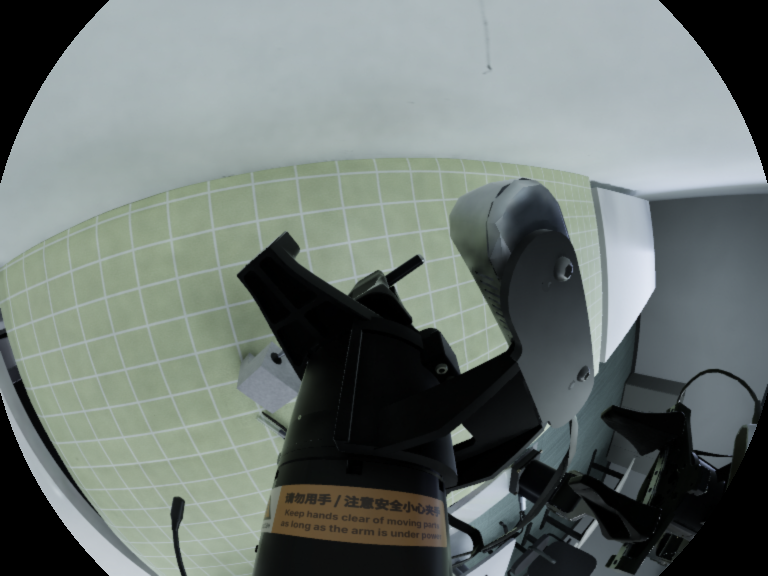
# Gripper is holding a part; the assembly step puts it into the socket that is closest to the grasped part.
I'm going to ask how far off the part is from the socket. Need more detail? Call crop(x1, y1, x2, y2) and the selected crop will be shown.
crop(230, 310, 330, 410)
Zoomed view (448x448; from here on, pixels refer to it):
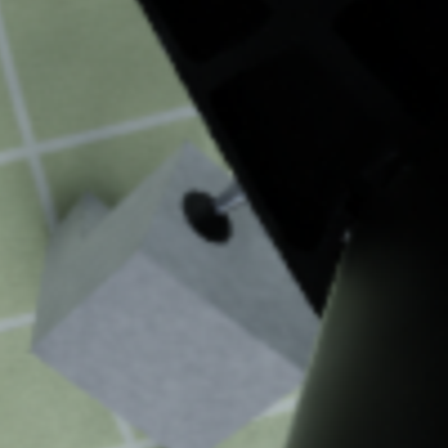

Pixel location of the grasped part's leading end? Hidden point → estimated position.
[218, 207]

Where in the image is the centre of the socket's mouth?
[207, 217]

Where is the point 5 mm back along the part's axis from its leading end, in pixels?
[238, 194]

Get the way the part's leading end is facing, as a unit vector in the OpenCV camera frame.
[-0.82, 0.56, 0.07]

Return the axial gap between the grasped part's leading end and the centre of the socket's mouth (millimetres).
3.6 mm

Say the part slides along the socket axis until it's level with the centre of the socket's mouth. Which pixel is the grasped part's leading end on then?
[206, 217]

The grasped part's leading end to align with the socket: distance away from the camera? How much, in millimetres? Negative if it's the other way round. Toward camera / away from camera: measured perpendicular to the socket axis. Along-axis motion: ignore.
0.2

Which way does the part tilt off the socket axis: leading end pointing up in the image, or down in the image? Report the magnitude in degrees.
Hard to tell from this view: probably between 25° up and 3° down. I'd look again from closer, or from another side.

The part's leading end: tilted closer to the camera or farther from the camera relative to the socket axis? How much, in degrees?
Unclear from this view: probably between 17° closer and 11° farther. A closer look or another angle would help.
